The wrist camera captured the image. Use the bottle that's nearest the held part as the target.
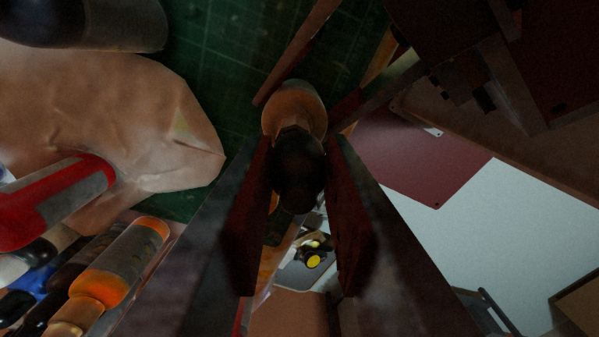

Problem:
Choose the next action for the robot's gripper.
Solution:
Swing the held part's rear end 6 deg toward the viewer, pivoting on its leading end. Move the held part 0.002 m to the left and 0.003 m toward the viewer. Then slide it straight on.
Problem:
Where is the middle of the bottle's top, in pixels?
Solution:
(293, 142)
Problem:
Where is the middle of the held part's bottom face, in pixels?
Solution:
(298, 153)
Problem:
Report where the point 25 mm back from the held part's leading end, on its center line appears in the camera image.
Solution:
(297, 198)
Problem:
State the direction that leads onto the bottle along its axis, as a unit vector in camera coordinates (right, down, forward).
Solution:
[-0.01, -0.47, 0.88]
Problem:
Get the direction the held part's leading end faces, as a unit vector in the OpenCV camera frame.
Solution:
[0.00, -0.56, 0.83]
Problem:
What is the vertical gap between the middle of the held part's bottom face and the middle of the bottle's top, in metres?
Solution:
0.005 m
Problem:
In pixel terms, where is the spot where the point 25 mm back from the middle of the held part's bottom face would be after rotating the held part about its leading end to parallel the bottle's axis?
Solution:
(298, 191)
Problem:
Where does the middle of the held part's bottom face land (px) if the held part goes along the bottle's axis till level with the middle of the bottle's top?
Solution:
(298, 148)
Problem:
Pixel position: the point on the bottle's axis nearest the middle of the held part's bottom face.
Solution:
(293, 147)
